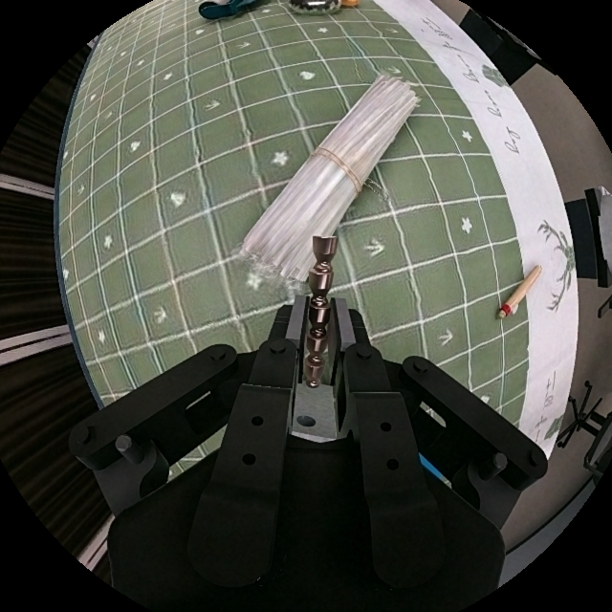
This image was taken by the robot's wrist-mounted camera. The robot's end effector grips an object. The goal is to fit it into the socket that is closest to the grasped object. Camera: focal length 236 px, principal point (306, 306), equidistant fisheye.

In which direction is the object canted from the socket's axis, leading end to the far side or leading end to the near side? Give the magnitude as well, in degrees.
far side, 13 degrees

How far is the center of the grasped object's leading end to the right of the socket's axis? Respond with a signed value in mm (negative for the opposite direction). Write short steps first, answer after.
Leading end at (312, 384), socket at (306, 421)
Gap along the axis ≈ 28.6 mm
Pushed straight in, it lands at (302, 423)
Its miss has a component of 2.8 px left
Scale that way ≈ 1.62 px/mm
Offset = 2.8 / 1.62 = 1.7 mm
So: -1.7

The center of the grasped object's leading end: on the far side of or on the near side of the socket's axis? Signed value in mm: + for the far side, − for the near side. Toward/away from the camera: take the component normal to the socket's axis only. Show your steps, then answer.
Leading end at (312, 384), socket at (306, 421)
Gap along the axis ≈ 28.6 mm
Pushed straight in, it lands at (302, 423)
Its miss has a component of 3.6 px to the near side
Scale that way ≈ 0.89 px/mm
Offset = 3.6 / 0.89 = 4.0 mm
So: -4.0

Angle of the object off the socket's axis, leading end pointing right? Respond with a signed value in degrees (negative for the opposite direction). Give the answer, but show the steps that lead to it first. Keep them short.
Leading end at (312, 384)
50 mm back along its center line: (320, 299)
If it were straight, that would be at (333, 297)
The difference has a component of 12.0 px left
At about 2.02 px/mm, that's 12.0 / 2.02 = 5.9 mm
Its tail end leans asin(5.9 / 50) = 7° that way, so its leading end points right
So: 7
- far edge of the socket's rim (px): (307, 415)
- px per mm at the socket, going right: 1.6
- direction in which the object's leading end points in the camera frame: [-0.06, 0.94, 0.33]
